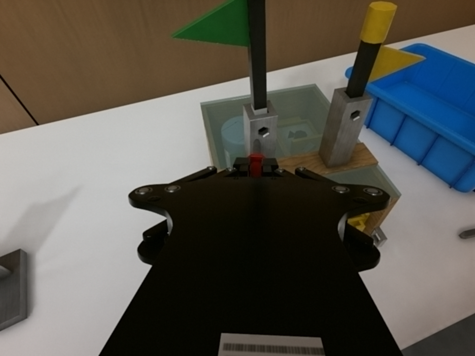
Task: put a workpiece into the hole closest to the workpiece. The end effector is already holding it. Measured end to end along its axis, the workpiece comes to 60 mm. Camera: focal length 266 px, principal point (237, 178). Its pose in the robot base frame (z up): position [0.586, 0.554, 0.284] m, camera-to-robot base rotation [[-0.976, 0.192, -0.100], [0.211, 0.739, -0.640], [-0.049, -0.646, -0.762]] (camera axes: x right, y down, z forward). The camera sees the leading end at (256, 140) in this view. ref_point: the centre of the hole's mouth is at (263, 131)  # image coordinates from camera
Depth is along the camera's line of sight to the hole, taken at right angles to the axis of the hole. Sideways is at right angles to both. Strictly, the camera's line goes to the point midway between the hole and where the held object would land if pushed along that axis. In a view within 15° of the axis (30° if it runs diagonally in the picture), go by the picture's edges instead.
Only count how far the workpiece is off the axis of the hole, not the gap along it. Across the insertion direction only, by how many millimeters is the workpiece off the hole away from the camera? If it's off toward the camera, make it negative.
+1.6 mm
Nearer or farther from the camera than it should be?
farther
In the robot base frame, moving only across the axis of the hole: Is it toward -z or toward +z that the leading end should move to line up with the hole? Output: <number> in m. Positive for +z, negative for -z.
0.0035
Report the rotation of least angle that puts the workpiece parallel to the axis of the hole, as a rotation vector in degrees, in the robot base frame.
[-9, 0, 16]
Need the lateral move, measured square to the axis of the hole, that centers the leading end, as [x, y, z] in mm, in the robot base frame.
[-5.8, 0.0, 3.5]
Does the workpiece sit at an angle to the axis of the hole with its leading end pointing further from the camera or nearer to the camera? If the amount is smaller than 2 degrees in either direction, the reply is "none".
further
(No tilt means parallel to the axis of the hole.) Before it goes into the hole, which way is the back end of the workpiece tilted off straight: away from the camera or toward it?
The back end is tilted 14° toward the camera.
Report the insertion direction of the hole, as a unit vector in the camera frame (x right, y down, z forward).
[-0.21, -0.74, 0.64]
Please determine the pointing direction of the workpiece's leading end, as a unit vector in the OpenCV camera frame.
[0.07, -0.65, 0.75]
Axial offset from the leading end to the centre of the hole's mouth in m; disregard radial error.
0.0038 m
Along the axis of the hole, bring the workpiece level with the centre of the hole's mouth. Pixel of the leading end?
(255, 137)
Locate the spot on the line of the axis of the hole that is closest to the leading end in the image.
(265, 135)
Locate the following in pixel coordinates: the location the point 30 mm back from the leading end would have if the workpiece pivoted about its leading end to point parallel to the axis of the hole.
(269, 171)
